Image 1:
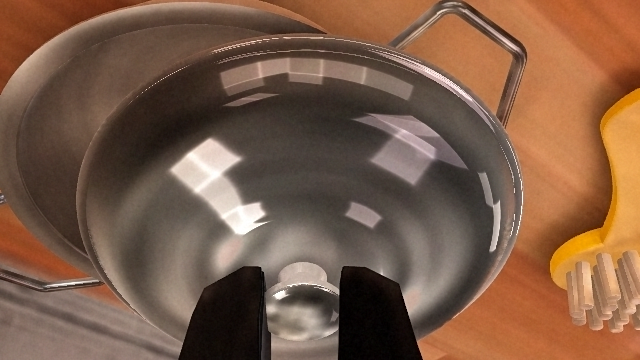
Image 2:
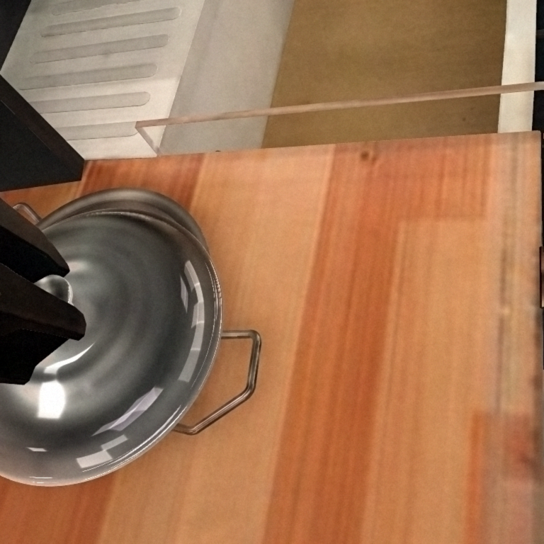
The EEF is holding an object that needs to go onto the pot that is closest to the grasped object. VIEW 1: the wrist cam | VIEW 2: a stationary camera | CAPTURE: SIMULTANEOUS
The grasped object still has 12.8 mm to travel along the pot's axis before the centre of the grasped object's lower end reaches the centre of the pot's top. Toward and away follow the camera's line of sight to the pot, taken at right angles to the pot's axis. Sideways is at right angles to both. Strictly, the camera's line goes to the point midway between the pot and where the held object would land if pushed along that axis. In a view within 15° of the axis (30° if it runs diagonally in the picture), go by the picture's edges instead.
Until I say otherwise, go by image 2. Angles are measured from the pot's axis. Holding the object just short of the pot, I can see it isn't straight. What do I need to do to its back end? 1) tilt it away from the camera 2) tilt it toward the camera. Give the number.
1
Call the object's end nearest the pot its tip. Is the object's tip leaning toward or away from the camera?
It's leaning away from the camera.
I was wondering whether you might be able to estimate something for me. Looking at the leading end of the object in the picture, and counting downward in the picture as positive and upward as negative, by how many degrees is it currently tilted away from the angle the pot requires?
+6°
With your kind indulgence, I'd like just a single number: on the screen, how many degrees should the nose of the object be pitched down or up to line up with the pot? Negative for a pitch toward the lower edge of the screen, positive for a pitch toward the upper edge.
+6°
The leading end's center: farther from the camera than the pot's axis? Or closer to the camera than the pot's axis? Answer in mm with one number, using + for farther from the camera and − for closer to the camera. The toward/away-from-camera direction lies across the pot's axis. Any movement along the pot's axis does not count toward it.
-17
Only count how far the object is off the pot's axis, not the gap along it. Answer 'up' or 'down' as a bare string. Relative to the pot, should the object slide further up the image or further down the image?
up
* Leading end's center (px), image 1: (302, 230)
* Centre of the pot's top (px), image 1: (216, 190)
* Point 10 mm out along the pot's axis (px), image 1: (212, 224)
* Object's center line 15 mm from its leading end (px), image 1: (304, 284)
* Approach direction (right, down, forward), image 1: [-0.03, -0.72, 0.69]
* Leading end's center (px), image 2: (82, 332)
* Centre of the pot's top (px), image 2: (85, 303)
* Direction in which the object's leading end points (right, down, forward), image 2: [0.23, 0.48, 0.84]
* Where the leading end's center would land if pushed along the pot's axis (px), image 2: (105, 345)
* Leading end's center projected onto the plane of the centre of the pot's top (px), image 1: (302, 186)
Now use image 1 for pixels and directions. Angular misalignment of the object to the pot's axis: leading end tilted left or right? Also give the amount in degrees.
0 deg
